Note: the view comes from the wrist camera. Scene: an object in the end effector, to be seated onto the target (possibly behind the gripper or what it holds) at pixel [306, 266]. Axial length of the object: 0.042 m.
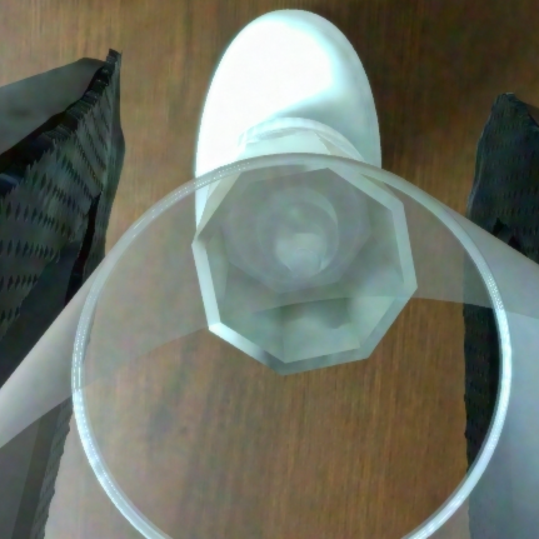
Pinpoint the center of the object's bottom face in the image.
[297, 371]
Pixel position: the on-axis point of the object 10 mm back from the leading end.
[308, 434]
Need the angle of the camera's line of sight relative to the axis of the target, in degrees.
16
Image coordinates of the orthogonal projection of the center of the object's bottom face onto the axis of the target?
[334, 388]
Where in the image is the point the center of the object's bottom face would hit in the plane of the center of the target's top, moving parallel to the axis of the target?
[282, 255]
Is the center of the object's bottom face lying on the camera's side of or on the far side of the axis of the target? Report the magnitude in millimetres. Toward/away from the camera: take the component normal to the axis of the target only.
1.7 mm to the camera's side
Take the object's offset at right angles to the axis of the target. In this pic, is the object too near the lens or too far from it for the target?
Too near
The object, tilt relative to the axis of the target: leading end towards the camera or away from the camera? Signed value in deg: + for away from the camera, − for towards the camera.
3
